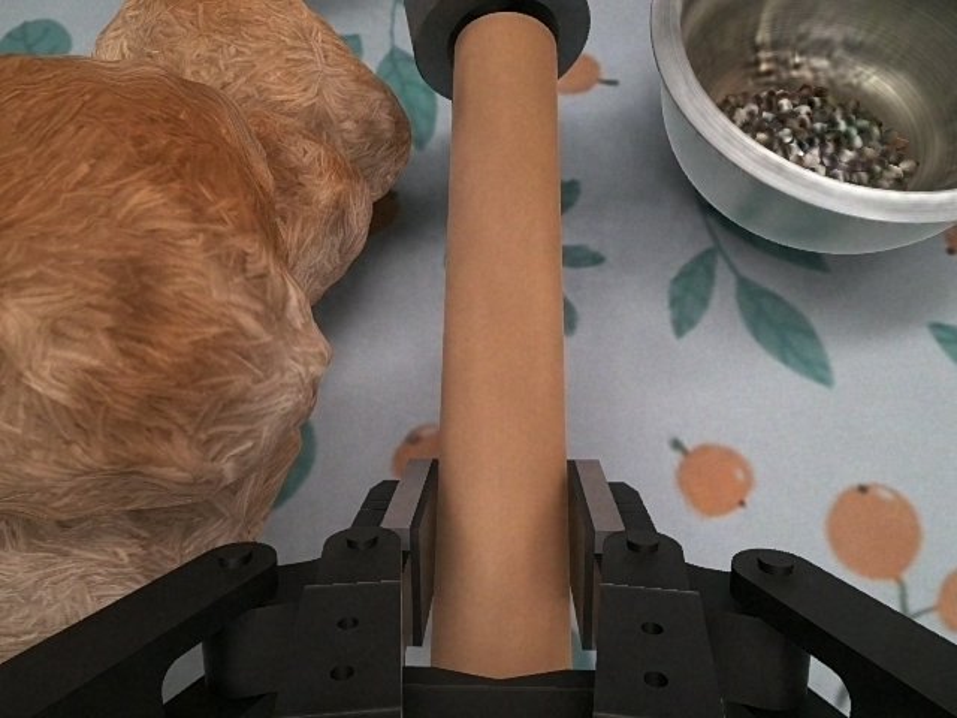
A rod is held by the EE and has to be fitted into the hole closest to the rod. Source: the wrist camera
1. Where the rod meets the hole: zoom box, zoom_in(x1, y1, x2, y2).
zoom_in(290, 0, 740, 450)
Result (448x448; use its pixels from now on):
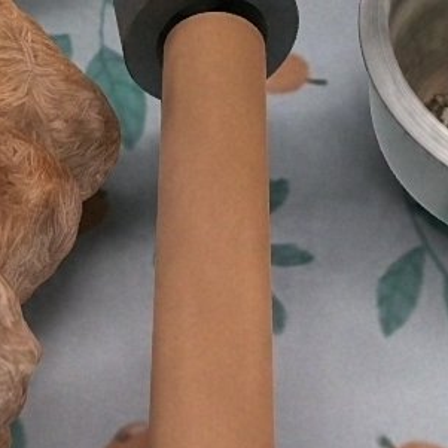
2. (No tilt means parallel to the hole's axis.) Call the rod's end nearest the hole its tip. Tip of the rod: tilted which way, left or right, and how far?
11° to the right
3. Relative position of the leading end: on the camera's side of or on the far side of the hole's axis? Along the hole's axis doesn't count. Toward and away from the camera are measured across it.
Camera's side
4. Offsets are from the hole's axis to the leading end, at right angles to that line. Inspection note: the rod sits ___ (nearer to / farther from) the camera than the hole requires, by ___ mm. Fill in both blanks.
Nearer to, 3 mm
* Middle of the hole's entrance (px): [211, 44]
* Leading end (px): [214, 49]
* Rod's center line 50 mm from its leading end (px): [213, 210]
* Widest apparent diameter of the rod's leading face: 102 px
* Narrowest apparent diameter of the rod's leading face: 77 px
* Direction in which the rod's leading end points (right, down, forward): [0.02, -0.93, 0.36]
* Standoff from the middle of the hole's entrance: 5 mm
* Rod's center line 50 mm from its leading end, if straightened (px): [254, 206]
